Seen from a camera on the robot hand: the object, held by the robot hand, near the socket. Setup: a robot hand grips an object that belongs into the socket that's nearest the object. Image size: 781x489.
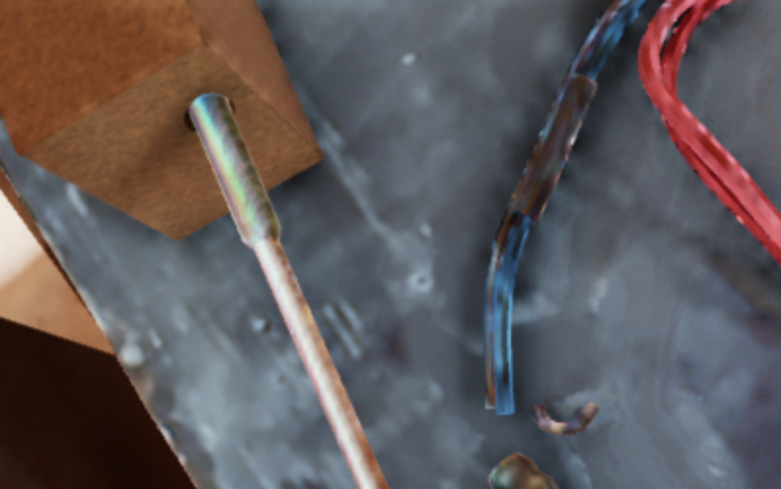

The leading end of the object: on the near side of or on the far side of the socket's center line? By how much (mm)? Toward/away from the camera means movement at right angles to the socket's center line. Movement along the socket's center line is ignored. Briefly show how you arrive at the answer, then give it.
Leading end at (207, 104), socket at (209, 114)
Gap along the axis ≈ 1.9 mm
Pushed straight in, it lands at (204, 97)
Its miss has a component of 18.5 px to the near side
Scale that way ≈ 2.7 px/mm
Offset = 18.5 / 2.7 = 6.9 mm
Final answer: near side, 6.9 mm
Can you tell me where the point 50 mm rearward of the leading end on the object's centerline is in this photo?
(294, 311)
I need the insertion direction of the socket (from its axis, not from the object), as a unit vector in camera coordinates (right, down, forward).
[-0.39, -0.91, 0.17]
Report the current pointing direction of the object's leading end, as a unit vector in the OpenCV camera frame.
[-0.39, -0.91, 0.15]
